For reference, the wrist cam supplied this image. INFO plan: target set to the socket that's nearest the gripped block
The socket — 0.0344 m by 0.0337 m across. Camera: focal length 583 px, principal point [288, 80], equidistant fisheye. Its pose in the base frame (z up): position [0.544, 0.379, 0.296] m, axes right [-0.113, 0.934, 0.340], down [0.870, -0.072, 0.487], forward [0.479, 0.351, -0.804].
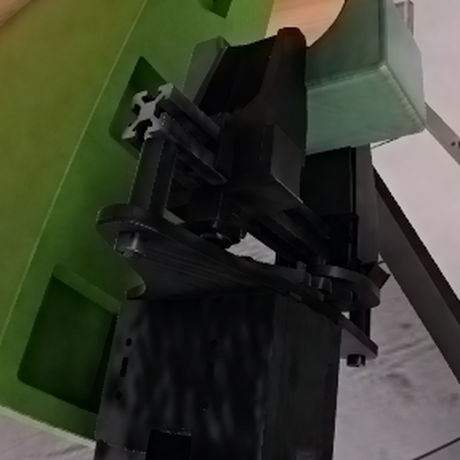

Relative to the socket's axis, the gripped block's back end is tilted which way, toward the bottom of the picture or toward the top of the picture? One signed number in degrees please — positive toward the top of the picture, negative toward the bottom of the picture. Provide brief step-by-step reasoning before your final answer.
Leading end at [211, 109]
50 mm back along its center line: [365, 66]
If it were straight, that would be at [364, 68]
The difference has a component of 1.1 px toward the top of the picture
At about 3.81 px/mm, that's 1.1 / 3.81 = 0.3 mm
Its back end leans asin(0.3 / 50) = 0° that way
Answer: 0
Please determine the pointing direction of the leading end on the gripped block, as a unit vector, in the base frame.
[0.52, -0.68, -0.52]
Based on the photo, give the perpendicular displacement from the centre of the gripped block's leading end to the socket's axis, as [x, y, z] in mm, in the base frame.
[1.4, 3.6, -3.1]
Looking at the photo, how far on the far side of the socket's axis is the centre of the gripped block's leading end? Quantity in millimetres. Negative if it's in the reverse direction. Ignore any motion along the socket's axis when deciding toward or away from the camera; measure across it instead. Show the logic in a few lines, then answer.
Leading end at [211, 109], socket at [157, 124]
Gap along the axis ≈ 26.2 mm
Pushed straight in, it lands at [147, 126]
Its miss has a component of 9.6 px nearer to the camera
Scale that way ≈ 1.95 px/mm
Offset = 9.6 / 1.95 = 4.9 mm
Answer: -4.9
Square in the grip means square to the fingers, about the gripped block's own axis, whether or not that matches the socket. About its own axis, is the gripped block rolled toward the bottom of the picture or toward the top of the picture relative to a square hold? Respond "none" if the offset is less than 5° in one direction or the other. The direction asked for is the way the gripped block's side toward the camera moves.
none
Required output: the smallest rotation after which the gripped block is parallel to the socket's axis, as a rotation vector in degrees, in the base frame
[1, 0, 0]
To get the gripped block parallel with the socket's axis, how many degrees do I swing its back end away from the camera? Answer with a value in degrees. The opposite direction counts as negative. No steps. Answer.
-1
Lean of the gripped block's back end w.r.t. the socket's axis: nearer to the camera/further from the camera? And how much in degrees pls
Further, 1°
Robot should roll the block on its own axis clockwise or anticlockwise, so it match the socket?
clockwise
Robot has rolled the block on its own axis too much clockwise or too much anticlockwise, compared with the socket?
anticlockwise
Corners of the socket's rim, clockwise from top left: [140, 54], [198, 116], [174, 194], [106, 132]
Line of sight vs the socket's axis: 50°
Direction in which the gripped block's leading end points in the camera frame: [-0.87, 0.25, 0.43]
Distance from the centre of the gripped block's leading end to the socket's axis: 4.9 mm
